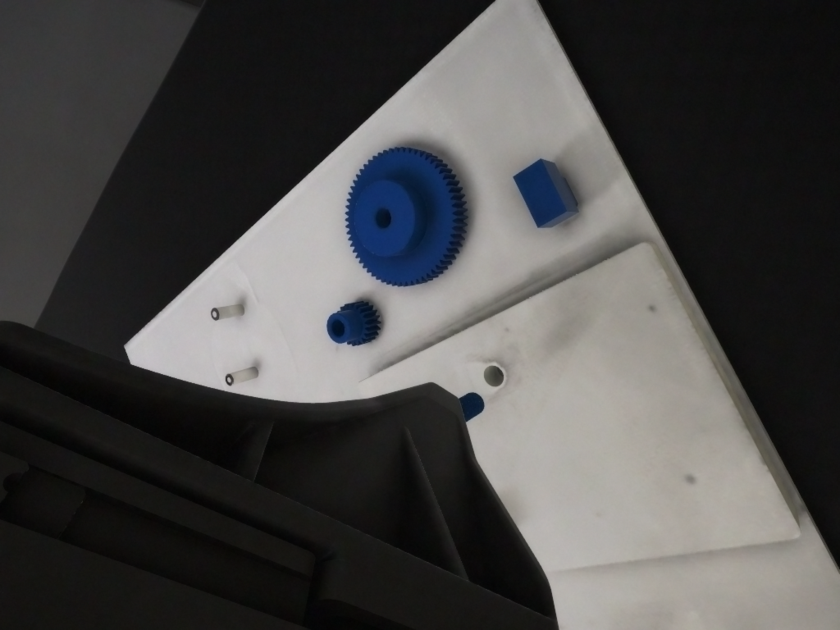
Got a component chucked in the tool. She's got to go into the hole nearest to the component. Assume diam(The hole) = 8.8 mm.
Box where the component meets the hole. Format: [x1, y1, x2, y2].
[440, 330, 550, 440]
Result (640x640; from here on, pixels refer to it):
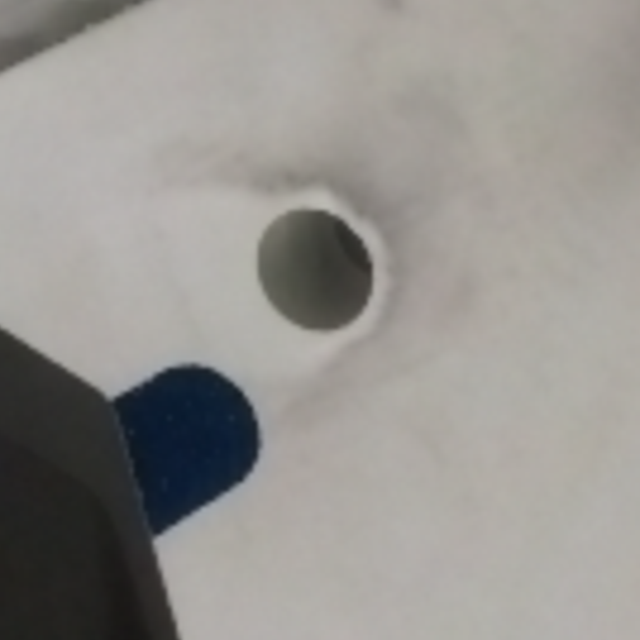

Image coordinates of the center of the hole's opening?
[313, 270]

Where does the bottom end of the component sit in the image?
[202, 426]

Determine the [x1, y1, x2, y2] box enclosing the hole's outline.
[257, 209, 370, 330]

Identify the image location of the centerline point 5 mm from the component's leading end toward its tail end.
[162, 450]

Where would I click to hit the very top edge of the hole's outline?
[315, 209]

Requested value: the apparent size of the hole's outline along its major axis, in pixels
127 px

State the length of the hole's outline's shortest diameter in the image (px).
108 px

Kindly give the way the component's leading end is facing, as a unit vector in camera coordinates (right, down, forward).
[0.57, -0.14, 0.81]

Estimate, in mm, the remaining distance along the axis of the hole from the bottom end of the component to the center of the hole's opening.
31.9 mm

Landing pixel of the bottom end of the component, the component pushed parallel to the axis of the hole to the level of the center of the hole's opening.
[407, 290]

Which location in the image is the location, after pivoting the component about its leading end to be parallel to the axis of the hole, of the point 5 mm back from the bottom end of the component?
[164, 451]

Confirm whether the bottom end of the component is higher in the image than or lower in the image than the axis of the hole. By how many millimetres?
Lower, 0.3 mm

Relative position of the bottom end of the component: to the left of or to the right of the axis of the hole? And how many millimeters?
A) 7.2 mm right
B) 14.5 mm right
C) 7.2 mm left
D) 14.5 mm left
A

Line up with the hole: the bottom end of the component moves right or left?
Left

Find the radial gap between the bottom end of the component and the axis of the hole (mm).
7.2 mm
